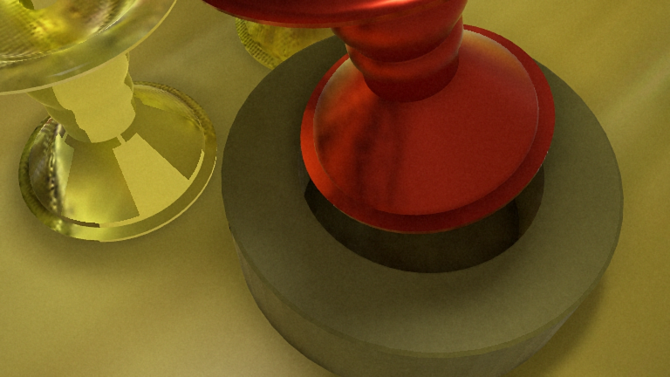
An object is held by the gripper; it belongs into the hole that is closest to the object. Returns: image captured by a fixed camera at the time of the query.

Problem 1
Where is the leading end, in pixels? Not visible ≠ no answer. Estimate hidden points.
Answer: [422, 121]

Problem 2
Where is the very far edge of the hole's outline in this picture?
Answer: [437, 72]

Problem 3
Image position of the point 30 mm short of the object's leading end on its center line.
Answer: [405, 42]

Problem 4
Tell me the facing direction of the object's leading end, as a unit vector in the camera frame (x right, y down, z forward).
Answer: [0.24, 0.49, 0.84]

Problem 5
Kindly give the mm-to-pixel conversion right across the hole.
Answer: 3.7

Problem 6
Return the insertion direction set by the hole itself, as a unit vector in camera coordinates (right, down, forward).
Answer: [0.00, 0.54, 0.84]

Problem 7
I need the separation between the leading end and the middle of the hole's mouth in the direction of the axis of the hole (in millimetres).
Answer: 13 mm

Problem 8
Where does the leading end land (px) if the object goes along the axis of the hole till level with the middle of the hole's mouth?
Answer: [417, 150]

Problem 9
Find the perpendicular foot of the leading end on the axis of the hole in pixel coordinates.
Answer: [426, 132]

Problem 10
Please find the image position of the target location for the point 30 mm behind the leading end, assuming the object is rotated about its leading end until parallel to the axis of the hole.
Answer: [439, 35]

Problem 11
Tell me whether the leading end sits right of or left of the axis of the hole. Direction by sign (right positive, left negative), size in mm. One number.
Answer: -1

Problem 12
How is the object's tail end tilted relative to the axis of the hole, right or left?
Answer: left

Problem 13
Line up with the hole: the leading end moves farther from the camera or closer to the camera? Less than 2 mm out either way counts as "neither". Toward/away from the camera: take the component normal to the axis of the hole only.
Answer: closer

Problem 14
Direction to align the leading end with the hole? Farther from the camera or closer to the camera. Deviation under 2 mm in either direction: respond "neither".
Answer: closer

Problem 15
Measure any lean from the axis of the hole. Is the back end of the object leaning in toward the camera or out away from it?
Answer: toward
